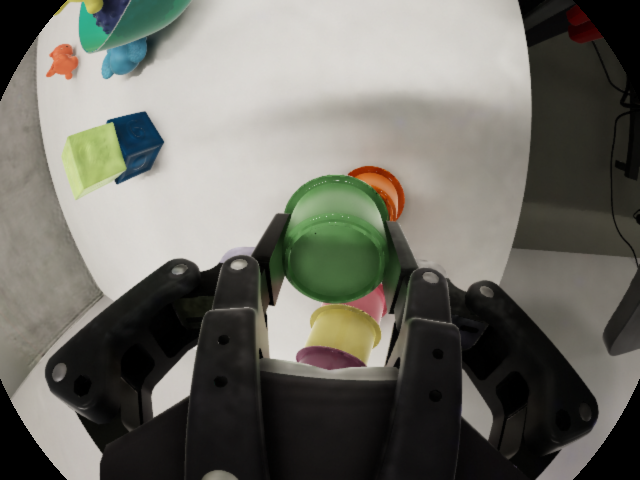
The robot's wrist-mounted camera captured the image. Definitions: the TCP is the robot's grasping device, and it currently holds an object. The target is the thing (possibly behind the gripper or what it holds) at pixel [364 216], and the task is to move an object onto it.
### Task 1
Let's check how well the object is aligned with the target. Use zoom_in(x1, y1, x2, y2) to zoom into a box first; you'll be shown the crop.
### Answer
zoom_in(260, 110, 450, 300)
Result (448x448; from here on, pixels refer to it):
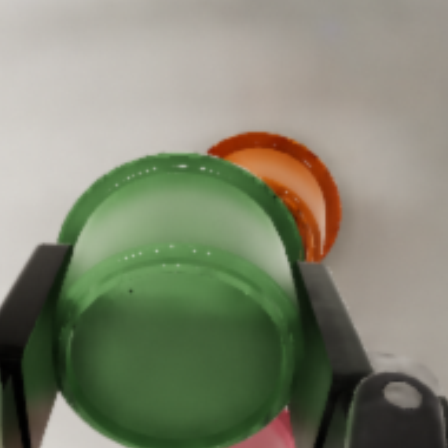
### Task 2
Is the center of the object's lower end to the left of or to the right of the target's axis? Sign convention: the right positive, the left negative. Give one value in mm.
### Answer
-11.9
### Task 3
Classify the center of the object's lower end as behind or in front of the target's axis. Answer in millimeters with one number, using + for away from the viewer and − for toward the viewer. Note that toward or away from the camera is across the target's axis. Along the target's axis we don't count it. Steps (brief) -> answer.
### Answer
Leading end at (179, 272), target at (245, 250)
Gap along the axis ≈ 31.2 mm
Pushed straight on, it lands at (210, 220)
Its miss has a component of 10.8 px toward the viewer
Scale that way ≈ 3.36 px/mm
Offset = 10.8 / 3.36 = 3.2 mm
Answer: -3.2
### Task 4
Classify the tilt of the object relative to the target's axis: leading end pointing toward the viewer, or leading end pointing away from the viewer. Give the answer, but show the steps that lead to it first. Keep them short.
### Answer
If it were straight, the object would be seen about 31° from end-on
It's seen about 26° from end-on
Its tail end leans 31 - 26 = 5° toward the viewer, so its leading end points away from the viewer
Answer: Away
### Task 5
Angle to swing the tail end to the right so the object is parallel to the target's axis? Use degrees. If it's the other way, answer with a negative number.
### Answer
-13
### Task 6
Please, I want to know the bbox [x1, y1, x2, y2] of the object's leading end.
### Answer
[57, 149, 303, 373]
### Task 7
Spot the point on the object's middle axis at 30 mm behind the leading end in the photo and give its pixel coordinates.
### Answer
(176, 349)
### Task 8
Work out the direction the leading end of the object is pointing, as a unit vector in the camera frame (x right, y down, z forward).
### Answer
[0.08, -0.50, 0.86]
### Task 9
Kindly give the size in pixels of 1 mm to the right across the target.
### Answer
3.7
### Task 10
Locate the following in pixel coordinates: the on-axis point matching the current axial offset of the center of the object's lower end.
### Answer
(222, 307)
